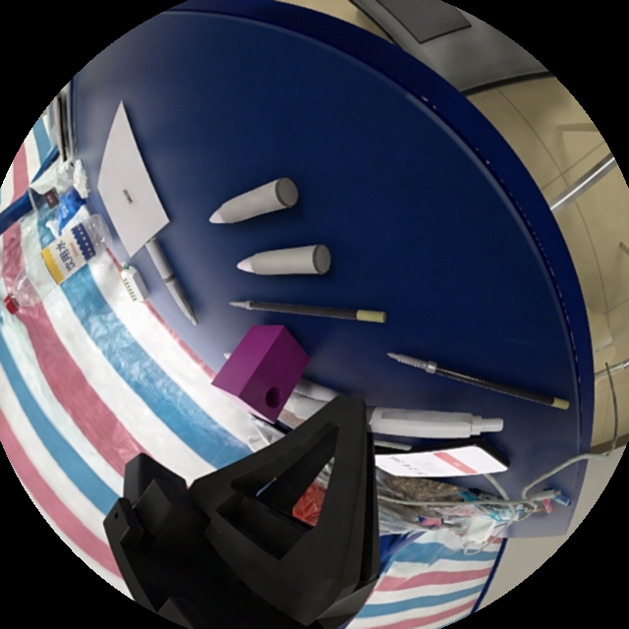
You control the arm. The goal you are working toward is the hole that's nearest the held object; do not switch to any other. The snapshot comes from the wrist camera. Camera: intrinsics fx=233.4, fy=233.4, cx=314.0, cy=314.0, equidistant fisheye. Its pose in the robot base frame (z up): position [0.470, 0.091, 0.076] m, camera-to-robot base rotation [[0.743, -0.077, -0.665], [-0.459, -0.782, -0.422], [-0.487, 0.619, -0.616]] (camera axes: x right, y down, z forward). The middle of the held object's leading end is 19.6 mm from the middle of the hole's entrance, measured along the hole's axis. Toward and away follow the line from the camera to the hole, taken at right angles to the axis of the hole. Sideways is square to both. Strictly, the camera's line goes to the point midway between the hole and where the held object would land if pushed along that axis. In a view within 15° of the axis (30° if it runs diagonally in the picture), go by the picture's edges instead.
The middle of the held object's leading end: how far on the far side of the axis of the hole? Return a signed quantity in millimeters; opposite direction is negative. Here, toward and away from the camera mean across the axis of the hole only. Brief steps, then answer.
Leading end at x=300, y=407, hole at x=274, y=397
Gap along the axis ≈ 19.6 mm
Pushed straight in, it lands at x=276, y=399
Its miss has a component of 2.5 px further from the camera
Scale that way ≈ 1.25 px/mm
Offset = 2.5 / 1.25 = 2.0 mm
=> 2.0

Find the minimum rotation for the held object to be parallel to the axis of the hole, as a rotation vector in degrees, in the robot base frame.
[0, -5, 1]

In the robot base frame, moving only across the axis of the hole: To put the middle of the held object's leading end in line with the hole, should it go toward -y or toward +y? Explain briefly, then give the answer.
Move toward the bottom of the picture ≈ -0.8 mm, along [-0.02, -0.40, 0.92]
Move further from the camera ≈ -2.0 mm, along [-0.05, -0.92, -0.40]
y: -0.8 × -0.4 + -2.0 × -0.92 = 2.2 mm
=> +y

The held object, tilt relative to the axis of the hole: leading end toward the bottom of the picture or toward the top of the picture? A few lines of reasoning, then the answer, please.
Leading end at x=300, y=407
50 mm back along its center line: x=393, y=421
If it were straight, that would be at x=390, y=429
The difference has a component of 9.2 px toward the top of the picture
At about 2.35 px/mm, that's 9.2 / 2.35 = 3.9 mm
Its tail end leans asin(3.9 / 50) = 4° that way, so its leading end points toward the bottom of the picture
=> down

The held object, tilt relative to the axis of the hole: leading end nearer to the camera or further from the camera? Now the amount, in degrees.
3° nearer

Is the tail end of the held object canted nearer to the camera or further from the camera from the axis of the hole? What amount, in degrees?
3° further

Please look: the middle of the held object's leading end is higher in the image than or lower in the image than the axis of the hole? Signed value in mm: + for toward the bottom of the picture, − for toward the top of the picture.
0.8

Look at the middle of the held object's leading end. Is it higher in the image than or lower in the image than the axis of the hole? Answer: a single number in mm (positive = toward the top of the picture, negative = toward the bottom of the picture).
-0.8

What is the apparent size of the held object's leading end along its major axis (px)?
21

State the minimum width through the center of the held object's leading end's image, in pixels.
13

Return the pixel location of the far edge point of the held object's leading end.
x=306, y=409

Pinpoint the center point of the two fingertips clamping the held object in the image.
x=355, y=404

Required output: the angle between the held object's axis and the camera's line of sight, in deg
53

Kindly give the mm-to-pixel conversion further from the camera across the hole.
1.3

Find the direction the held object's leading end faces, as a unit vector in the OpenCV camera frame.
[-0.81, 0.08, 0.57]
